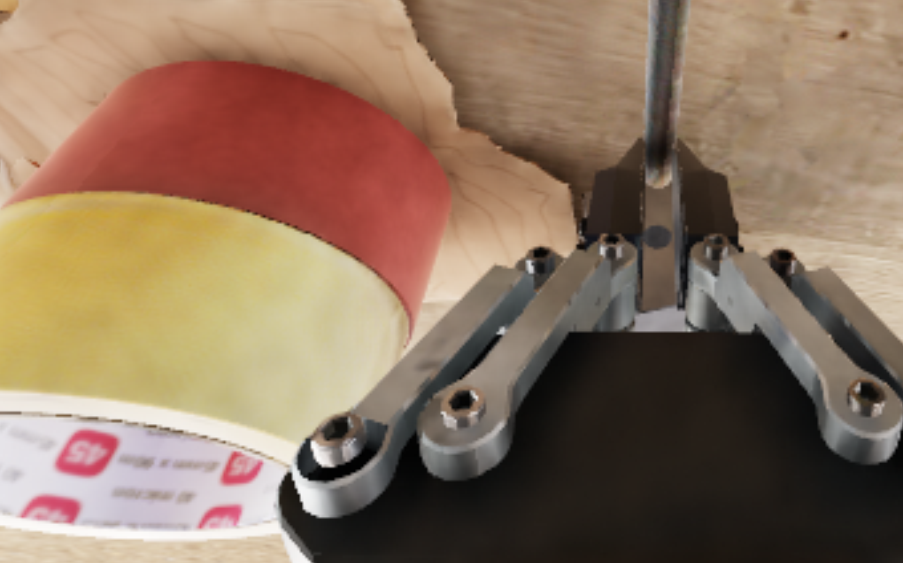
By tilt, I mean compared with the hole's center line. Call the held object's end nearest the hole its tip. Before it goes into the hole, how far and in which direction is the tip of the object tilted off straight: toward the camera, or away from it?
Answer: 7.6° away from the camera
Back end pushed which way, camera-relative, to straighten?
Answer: Away from the camera.
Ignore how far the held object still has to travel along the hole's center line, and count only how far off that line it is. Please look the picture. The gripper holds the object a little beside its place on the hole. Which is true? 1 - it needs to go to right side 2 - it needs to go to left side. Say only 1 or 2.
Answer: 1
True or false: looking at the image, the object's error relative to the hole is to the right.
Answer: False
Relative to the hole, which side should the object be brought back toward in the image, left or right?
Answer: Right
